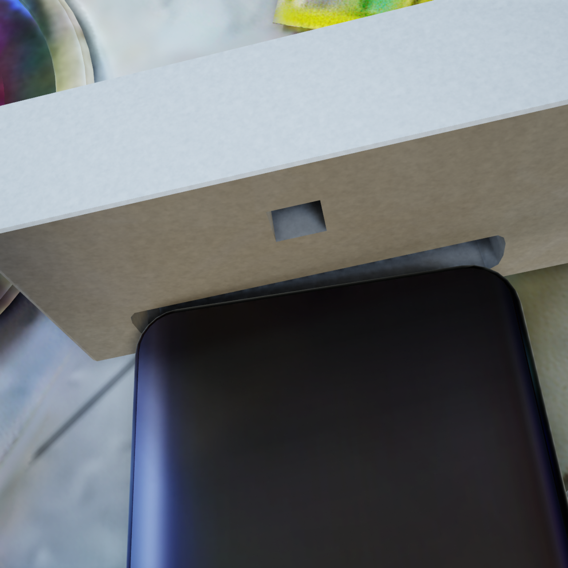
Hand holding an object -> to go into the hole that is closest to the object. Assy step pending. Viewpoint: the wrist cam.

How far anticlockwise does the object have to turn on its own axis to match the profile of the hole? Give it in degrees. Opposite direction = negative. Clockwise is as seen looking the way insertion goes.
-3

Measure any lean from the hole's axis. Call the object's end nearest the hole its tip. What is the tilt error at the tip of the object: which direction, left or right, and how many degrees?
Right, 5°

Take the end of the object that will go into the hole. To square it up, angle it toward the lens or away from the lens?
Away from the lens

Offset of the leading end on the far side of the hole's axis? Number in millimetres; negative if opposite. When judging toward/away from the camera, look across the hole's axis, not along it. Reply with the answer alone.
-4.5

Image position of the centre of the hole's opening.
(316, 290)

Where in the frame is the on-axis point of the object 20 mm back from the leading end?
(327, 405)

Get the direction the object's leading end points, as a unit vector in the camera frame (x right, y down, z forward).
[-0.06, -0.89, 0.44]

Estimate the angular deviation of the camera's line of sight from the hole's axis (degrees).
61

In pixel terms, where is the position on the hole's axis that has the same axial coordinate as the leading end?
(319, 305)

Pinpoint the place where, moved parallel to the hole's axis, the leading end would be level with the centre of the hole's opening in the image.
(314, 278)
